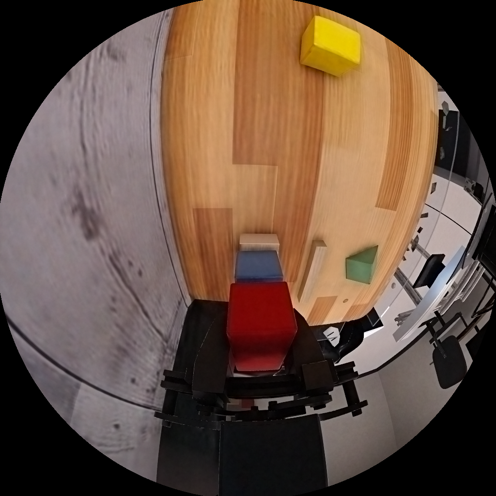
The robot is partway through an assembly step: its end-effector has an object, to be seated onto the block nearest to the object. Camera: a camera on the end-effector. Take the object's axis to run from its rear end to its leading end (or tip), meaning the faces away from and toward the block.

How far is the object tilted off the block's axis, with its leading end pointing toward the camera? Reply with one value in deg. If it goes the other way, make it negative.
0.7
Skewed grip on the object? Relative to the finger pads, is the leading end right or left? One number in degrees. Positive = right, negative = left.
0.1
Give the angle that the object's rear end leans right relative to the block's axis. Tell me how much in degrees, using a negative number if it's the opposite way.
0.3
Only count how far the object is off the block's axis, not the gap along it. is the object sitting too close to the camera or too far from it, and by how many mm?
too close to the camera, 4 mm
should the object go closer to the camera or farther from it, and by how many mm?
farther from the camera, 4 mm
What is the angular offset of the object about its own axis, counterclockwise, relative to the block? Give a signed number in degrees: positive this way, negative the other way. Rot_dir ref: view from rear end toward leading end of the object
0.7
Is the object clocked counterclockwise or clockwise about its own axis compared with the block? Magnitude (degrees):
0.7 degrees counterclockwise
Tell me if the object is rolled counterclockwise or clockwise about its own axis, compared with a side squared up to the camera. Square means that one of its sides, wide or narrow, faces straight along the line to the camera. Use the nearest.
clockwise
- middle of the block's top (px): (257, 307)
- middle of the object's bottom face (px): (257, 314)
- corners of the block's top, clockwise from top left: (232, 276), (284, 275), (274, 328), (237, 328)
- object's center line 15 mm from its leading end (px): (258, 334)
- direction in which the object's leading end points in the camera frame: [-0.01, -0.56, 0.83]
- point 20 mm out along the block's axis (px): (258, 332)
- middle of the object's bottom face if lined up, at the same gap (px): (257, 317)
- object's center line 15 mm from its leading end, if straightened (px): (258, 334)
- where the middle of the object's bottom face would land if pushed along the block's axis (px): (257, 304)
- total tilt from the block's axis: 0.8 degrees
